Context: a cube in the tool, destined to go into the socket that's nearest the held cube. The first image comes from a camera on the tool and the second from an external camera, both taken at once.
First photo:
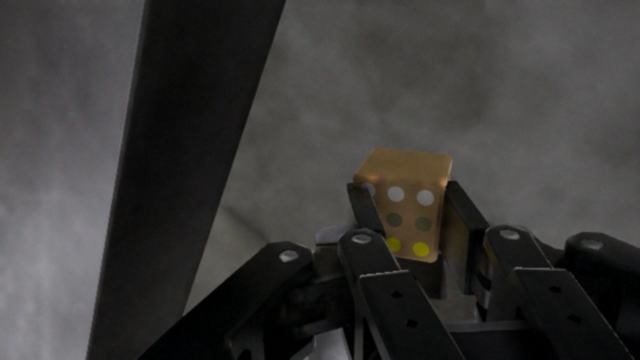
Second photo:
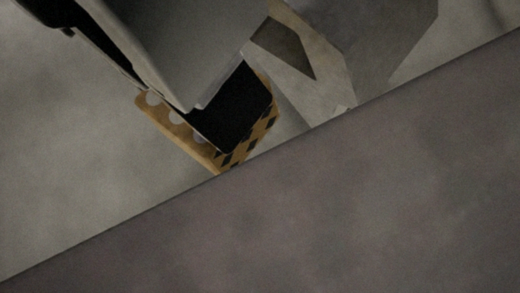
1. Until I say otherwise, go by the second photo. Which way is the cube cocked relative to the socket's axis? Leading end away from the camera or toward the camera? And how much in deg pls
1.1° away

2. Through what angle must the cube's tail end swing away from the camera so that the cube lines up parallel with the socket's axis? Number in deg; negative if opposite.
1.1

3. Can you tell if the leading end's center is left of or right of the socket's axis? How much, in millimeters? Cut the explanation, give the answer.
0.3 mm right

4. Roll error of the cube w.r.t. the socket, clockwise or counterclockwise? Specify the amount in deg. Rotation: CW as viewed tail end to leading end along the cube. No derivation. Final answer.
8.3° clockwise

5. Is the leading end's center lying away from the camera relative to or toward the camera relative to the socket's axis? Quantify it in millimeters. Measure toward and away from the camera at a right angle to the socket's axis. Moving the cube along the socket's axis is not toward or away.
2.9 mm toward

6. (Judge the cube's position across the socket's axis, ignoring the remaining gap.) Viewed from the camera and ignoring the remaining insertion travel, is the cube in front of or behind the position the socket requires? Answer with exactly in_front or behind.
in_front
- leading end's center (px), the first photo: (400, 237)
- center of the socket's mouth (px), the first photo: (403, 271)
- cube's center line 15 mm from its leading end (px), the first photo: (402, 200)
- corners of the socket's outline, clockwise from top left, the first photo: (366, 247), (444, 254), (447, 300), (356, 290)
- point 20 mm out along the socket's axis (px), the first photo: (406, 224)
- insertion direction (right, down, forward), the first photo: [0.01, 0.93, 0.38]
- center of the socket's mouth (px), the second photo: (270, 36)
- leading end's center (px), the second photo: (241, 73)
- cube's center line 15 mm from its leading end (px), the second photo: (210, 109)
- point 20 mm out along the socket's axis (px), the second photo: (230, 84)
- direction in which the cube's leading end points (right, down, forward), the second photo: [0.63, -0.76, 0.14]
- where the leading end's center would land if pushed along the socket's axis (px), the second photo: (272, 35)
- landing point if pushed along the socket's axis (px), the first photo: (398, 274)

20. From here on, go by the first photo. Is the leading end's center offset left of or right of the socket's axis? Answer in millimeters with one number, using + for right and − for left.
-1.8

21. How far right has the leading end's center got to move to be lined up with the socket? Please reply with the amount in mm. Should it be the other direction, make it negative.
1.8

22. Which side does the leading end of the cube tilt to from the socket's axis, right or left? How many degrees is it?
0.0°
